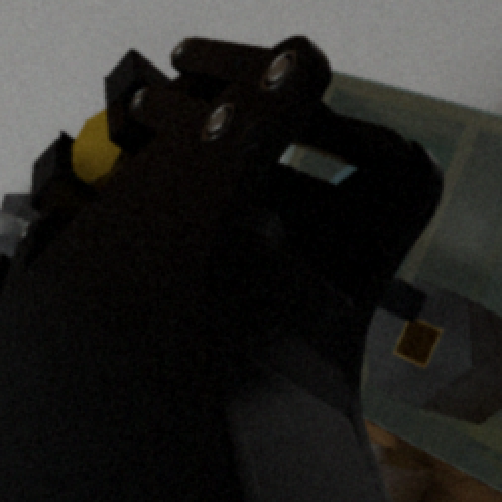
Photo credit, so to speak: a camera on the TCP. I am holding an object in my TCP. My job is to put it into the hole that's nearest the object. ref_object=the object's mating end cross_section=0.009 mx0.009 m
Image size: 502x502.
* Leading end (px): (413, 304)
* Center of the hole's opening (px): (417, 341)
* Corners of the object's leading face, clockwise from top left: (409, 286), (431, 298), (416, 323), (395, 310)
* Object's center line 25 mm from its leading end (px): (367, 281)
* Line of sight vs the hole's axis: 30.4°
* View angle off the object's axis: 31.6°
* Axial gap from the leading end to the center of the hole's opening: 8.6 mm
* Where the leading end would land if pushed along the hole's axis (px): (427, 311)
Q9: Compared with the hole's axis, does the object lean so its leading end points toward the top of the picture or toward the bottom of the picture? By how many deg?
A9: 0.5° down
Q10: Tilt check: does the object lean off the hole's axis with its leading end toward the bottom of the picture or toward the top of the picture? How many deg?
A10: 0.5° down
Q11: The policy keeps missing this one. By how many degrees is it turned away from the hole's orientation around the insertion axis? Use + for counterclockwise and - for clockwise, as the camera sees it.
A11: -6.5°
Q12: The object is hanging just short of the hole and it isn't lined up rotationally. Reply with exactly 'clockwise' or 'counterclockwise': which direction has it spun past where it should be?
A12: clockwise
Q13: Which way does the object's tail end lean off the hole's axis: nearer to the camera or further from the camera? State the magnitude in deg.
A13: 0.0°
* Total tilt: 0.5°
